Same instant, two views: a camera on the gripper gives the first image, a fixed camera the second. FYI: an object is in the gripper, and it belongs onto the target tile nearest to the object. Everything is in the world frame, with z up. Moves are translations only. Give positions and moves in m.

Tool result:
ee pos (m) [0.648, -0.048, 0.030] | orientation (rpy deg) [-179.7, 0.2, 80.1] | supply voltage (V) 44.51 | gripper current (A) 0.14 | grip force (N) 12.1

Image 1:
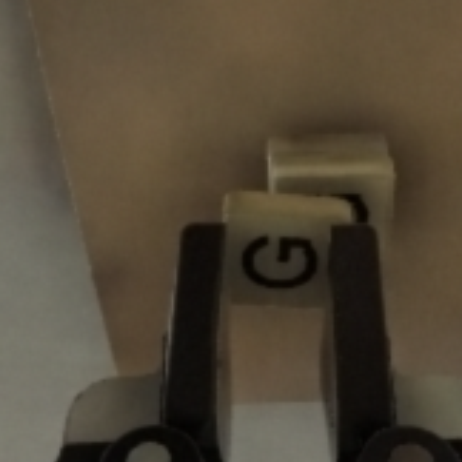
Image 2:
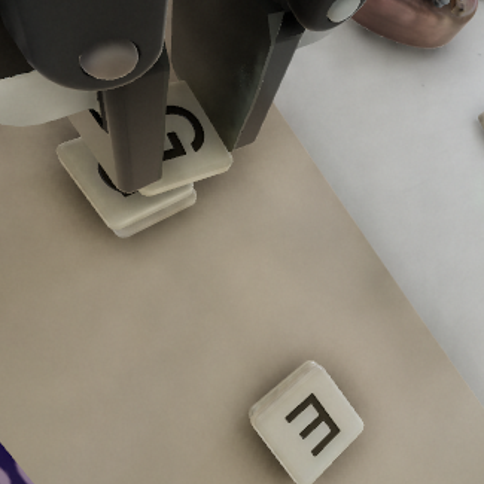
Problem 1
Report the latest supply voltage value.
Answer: 44.51 V
